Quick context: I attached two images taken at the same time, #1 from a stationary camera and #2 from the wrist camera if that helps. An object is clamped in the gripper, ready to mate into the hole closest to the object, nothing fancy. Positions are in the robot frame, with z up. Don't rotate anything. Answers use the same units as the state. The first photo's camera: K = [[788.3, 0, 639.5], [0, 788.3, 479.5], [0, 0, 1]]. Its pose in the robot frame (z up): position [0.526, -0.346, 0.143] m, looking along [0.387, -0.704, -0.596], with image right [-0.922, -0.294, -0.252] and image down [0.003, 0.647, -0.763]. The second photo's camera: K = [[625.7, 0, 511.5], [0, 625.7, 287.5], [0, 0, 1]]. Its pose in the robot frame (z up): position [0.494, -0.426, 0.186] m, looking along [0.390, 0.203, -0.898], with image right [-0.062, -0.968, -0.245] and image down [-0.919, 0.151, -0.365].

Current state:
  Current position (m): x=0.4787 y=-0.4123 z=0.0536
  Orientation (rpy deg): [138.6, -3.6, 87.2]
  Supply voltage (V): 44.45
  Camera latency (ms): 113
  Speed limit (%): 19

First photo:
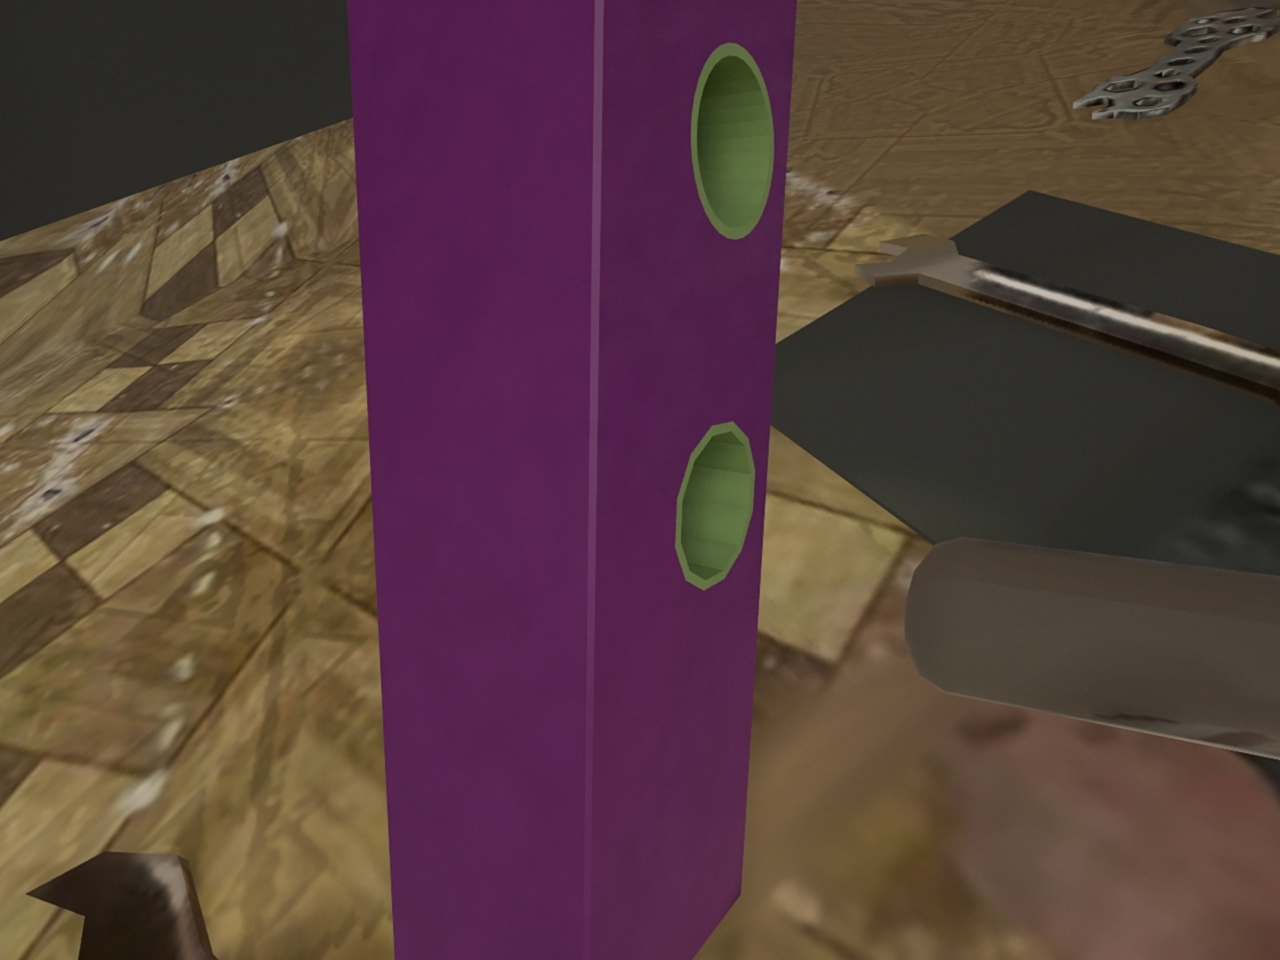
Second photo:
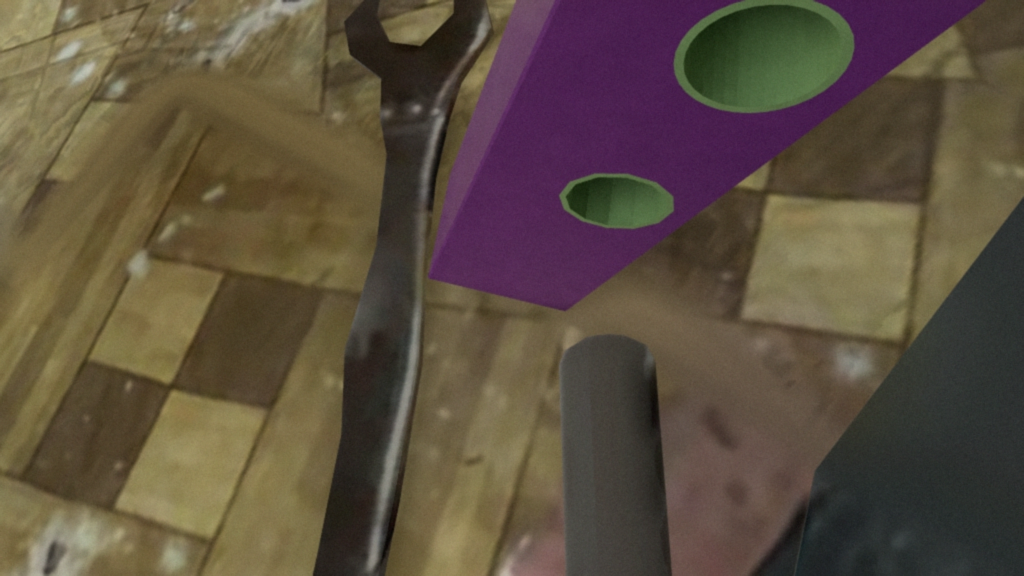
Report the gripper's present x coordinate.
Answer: 0.4787 m
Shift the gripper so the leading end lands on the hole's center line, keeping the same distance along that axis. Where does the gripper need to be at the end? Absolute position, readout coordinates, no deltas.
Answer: x=0.4785 y=-0.4130 z=0.0651
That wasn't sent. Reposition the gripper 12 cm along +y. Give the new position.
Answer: x=0.4787 y=-0.2923 z=0.0536
